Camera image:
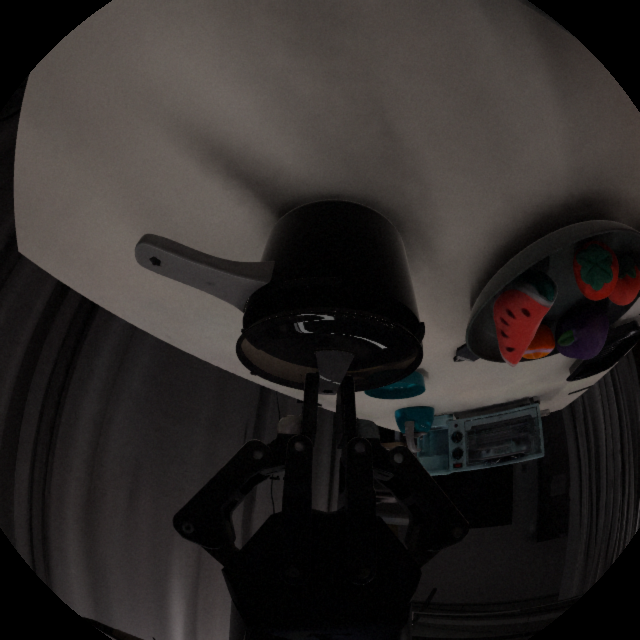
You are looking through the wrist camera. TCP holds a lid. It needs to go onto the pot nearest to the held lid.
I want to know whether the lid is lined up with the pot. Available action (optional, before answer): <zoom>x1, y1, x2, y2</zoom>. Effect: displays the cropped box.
<zoom>170, 140, 560, 530</zoom>
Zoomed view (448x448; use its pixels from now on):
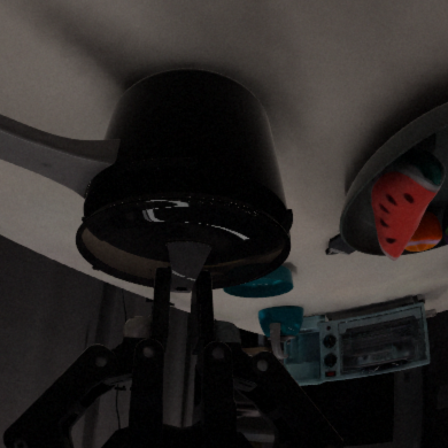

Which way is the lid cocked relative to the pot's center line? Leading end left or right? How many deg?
1° left

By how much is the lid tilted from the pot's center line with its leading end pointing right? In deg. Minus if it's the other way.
-1

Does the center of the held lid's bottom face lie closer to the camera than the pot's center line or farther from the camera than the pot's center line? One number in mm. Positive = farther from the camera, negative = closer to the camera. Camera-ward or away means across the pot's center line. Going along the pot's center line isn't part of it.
0

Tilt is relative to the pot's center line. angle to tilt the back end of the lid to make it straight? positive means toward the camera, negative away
-2°

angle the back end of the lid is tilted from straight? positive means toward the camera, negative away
+2°

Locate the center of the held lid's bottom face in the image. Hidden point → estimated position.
[182, 250]

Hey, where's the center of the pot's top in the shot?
[185, 229]

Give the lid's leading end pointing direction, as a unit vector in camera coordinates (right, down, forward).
[0.05, -0.84, 0.54]

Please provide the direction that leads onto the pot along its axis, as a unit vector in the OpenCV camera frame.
[0.07, -0.86, 0.51]

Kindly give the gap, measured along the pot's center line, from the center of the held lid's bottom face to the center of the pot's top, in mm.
13
